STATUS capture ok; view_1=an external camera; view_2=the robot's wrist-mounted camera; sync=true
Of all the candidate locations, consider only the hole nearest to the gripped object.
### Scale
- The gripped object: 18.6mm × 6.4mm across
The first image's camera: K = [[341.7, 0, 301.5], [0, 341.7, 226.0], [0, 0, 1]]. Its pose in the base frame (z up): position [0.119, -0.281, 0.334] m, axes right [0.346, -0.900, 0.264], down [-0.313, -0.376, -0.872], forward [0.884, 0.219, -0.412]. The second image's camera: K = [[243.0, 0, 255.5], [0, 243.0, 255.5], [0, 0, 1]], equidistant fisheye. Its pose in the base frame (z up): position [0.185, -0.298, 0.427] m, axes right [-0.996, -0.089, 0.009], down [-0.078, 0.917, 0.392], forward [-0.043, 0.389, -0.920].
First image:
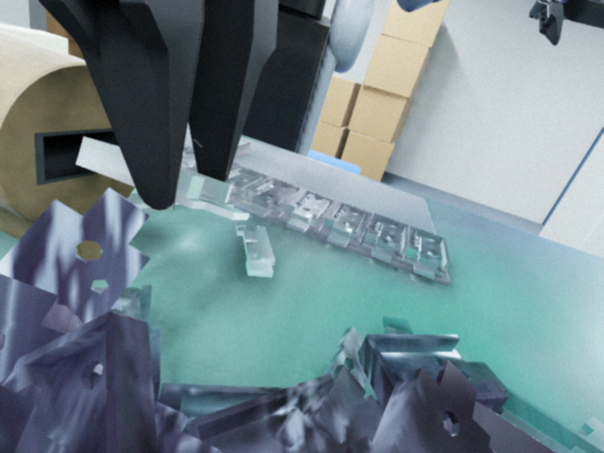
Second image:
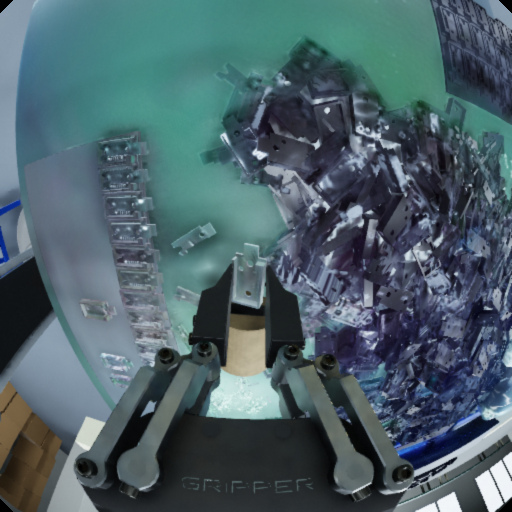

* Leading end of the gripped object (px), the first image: x=109, y=157
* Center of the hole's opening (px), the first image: x=89, y=153
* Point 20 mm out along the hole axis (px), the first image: x=153, y=180
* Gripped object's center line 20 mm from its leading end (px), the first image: x=177, y=181
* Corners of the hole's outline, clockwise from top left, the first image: x=42, y=136, x=126, y=130, x=124, y=165, x=45, y=180
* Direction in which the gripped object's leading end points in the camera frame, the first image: [-0.92, -0.33, 0.22]
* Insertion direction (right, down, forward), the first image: [-0.90, -0.38, 0.22]
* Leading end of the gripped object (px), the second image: x=246, y=302
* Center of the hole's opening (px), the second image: x=246, y=309
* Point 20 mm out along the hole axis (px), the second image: x=249, y=282
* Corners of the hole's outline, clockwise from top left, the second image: x=229, y=303, x=264, y=306, x=264, y=315, x=228, y=313
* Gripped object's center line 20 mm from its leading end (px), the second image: x=248, y=274
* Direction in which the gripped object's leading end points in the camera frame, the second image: [-0.07, 0.90, 0.43]
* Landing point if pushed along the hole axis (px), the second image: x=245, y=310
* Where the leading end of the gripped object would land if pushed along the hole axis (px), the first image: x=91, y=149

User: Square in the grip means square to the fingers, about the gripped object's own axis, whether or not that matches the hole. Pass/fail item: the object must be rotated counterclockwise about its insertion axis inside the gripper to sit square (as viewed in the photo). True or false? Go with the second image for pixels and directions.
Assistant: True

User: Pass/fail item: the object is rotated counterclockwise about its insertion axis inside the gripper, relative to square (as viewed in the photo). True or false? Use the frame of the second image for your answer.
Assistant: False

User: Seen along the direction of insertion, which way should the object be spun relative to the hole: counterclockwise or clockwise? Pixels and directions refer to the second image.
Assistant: It should be spun counterclockwise.

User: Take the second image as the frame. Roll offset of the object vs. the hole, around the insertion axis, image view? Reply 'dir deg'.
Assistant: cw 19

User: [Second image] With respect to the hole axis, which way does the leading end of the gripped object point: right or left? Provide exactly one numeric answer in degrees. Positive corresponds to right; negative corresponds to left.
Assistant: 1

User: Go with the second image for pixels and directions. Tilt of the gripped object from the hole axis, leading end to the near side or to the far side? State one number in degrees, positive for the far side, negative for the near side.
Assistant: 2

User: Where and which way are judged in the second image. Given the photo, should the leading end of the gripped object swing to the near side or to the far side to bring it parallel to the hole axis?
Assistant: Near side

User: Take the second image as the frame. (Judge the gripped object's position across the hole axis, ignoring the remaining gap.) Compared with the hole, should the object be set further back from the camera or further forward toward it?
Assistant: Further back

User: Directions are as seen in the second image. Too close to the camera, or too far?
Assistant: Too close.
